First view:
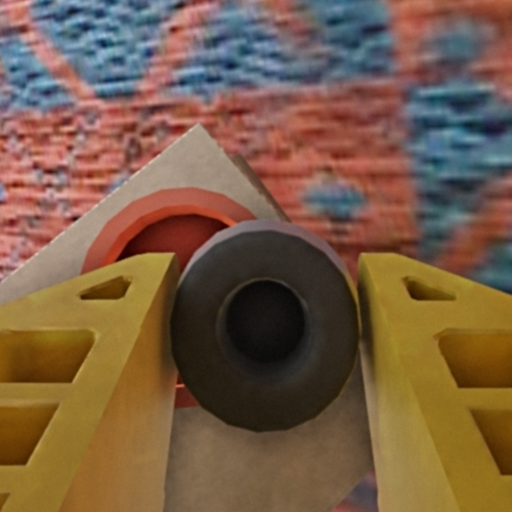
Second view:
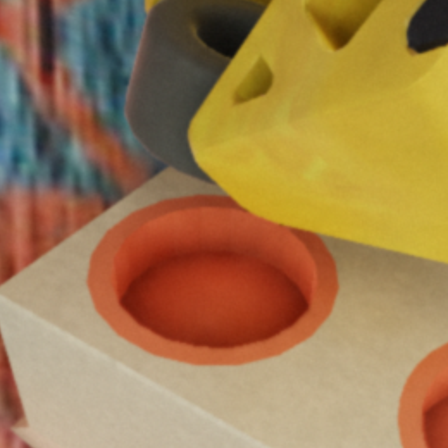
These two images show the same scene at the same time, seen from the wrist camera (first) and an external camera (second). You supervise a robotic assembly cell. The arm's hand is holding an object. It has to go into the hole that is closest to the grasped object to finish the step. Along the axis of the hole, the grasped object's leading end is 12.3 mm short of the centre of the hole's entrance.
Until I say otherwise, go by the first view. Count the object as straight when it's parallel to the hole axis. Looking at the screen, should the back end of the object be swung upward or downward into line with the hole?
upward

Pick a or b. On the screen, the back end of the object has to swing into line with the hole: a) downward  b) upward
b

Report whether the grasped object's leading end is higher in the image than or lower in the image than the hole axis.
lower

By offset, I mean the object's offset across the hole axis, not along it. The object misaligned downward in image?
Yes
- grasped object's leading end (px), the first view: (266, 314)
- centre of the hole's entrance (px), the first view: (181, 291)
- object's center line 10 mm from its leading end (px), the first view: (264, 325)
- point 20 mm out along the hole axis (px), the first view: (166, 279)
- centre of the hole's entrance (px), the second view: (217, 271)
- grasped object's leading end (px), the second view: (223, 133)
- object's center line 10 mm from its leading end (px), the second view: (239, 65)
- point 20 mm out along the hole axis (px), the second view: (218, 143)
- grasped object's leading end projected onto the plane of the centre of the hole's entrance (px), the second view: (221, 206)
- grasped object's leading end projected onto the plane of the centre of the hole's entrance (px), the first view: (265, 318)

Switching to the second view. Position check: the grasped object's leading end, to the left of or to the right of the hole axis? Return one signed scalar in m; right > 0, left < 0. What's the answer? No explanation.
0.0005
